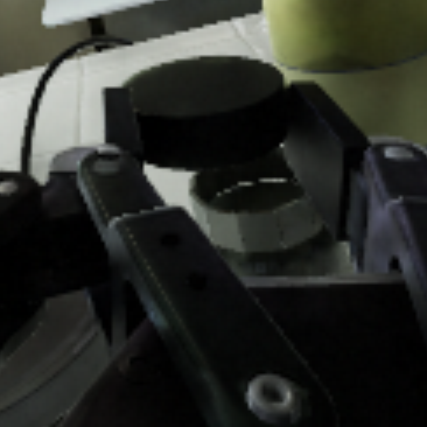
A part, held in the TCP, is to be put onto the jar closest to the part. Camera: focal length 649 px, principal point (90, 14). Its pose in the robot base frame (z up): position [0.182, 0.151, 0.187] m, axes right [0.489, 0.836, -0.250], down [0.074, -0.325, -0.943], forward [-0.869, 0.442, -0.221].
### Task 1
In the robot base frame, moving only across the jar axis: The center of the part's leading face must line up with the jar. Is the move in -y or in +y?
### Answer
+y
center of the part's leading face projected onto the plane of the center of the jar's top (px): (219, 197)
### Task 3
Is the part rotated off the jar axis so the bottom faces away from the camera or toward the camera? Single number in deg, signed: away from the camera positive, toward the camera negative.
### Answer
0
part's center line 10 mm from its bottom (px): (199, 97)
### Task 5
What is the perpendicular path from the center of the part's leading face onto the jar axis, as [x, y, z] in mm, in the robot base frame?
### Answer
[0.0, 13.4, 0.0]
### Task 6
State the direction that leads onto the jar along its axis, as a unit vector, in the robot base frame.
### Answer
[0.00, 0.00, -1.00]
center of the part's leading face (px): (204, 132)
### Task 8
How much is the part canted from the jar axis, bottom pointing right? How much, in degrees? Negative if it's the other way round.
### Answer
-5
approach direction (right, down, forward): [0.25, 0.94, 0.22]
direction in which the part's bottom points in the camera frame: [0.17, 0.96, 0.24]
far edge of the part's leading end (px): (199, 100)
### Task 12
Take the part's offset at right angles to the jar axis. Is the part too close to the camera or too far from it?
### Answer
Too close
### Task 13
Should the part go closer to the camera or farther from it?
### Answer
Farther
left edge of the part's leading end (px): (122, 141)
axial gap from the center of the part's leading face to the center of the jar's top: 20.1 mm
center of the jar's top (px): (255, 176)
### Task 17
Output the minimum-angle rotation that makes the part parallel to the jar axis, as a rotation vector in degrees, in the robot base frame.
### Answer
[4, -3, 0]
